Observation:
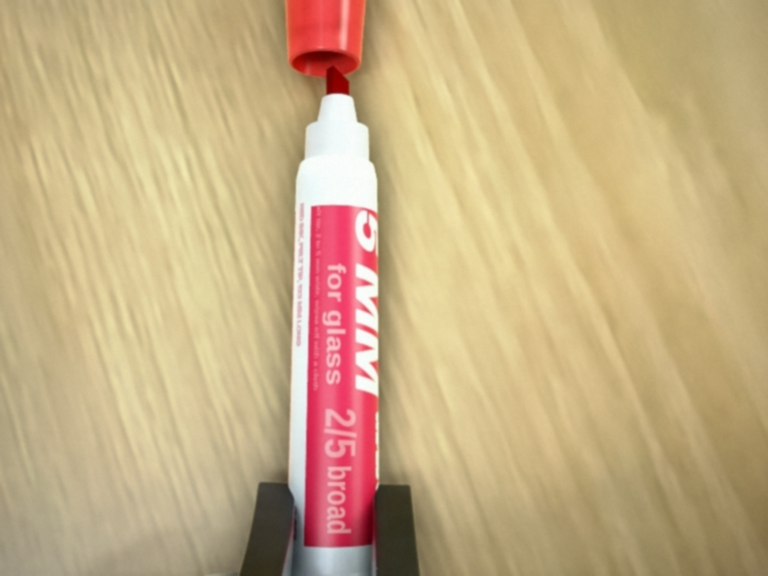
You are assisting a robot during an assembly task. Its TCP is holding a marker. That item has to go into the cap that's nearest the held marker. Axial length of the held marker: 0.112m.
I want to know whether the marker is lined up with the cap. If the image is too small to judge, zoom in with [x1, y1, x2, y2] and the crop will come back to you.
[260, 0, 450, 190]
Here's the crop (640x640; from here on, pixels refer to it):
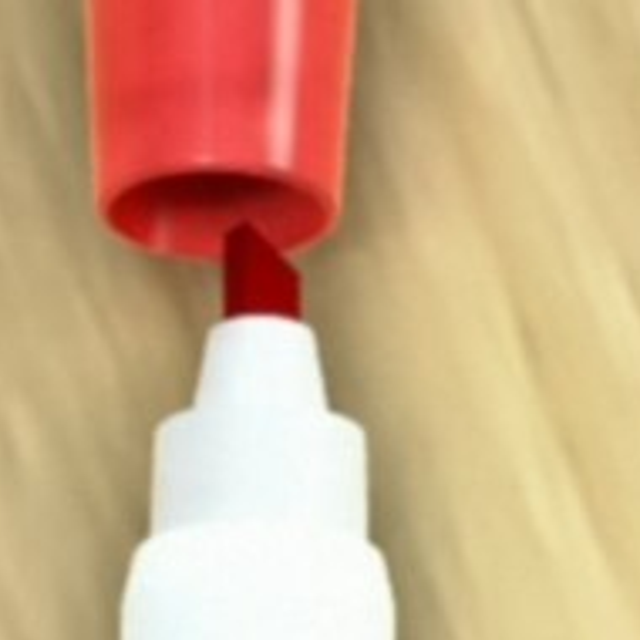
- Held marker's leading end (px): (251, 231)
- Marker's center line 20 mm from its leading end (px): (248, 546)
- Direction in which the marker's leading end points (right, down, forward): [0.00, -0.99, 0.15]
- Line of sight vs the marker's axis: 67°
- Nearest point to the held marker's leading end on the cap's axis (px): (216, 232)
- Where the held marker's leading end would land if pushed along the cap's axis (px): (251, 214)
